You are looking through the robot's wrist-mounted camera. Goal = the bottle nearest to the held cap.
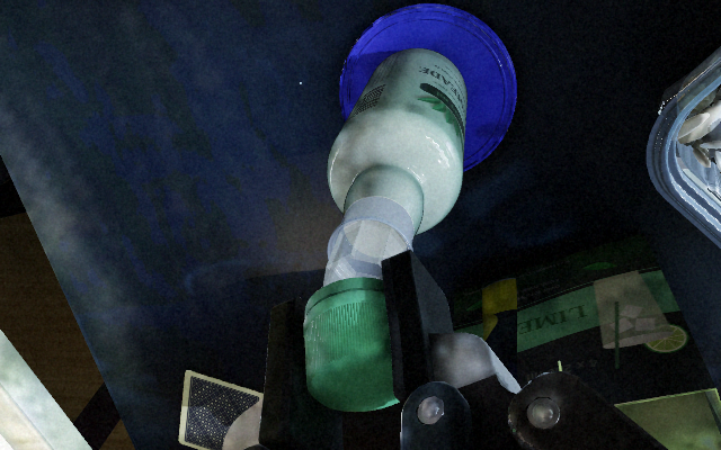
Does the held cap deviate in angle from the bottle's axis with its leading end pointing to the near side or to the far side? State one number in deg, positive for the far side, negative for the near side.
-11
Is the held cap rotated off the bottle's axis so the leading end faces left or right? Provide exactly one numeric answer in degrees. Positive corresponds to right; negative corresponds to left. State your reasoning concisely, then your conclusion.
Leading end at (356,309)
20 mm back along its center line: (364,382)
If it were straight, that would be at (339,367)
The difference has a component of 28.4 px right
At about 4.6 px/mm, that's 28.4 / 4.6 = 6.2 mm
Its back end leans asin(6.2 / 20) = 18° that way, so its leading end points left
Answer: -18
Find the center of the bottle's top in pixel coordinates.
(360,287)
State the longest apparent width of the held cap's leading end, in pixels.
102
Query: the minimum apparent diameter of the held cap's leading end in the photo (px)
61
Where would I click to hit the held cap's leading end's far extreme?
(344,338)
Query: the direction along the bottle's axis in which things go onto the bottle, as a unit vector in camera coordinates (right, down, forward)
[0.17, -0.50, 0.85]
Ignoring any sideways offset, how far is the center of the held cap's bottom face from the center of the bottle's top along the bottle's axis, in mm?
9.1 mm
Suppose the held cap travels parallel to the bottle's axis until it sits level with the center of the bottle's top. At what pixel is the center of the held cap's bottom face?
(362,287)
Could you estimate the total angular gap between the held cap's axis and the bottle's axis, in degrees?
21
